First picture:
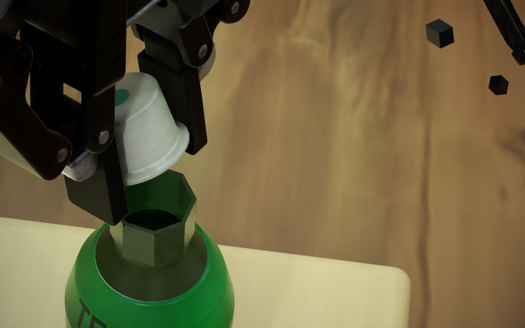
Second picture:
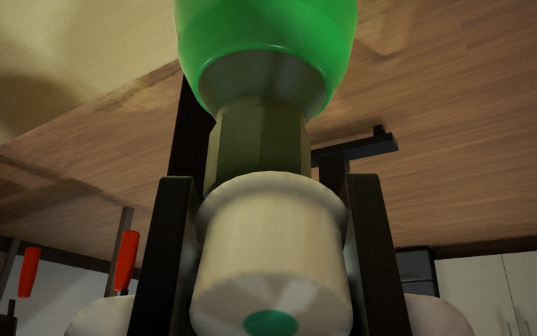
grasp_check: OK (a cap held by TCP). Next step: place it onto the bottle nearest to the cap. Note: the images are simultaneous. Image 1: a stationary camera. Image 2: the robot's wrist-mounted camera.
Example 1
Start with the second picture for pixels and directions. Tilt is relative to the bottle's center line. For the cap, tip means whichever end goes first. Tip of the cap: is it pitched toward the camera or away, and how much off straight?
Away, 27°
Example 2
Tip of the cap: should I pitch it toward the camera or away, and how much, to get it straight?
Toward, 27°
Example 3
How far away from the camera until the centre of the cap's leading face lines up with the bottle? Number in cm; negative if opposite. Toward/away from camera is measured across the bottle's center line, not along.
1.04
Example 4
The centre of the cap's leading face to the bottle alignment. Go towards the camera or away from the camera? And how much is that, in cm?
1.04 cm away
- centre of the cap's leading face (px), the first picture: [139, 153]
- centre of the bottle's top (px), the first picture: [153, 198]
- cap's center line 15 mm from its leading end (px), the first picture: [123, 118]
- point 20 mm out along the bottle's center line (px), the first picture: [154, 164]
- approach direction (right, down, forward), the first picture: [-0.06, 0.59, 0.80]
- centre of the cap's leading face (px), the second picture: [273, 232]
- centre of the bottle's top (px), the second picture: [257, 198]
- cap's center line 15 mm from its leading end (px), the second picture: [271, 287]
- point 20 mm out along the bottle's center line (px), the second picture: [253, 274]
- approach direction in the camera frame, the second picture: [0.03, -0.90, 0.44]
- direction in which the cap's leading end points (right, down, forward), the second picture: [0.04, -0.59, 0.80]
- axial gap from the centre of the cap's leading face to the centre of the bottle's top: 1.22 cm
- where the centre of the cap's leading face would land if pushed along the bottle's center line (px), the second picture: [274, 183]
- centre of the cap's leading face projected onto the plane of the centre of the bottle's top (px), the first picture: [139, 174]
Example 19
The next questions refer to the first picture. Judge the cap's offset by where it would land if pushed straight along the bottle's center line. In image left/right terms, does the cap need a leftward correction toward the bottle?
No
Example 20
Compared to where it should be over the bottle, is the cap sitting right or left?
left
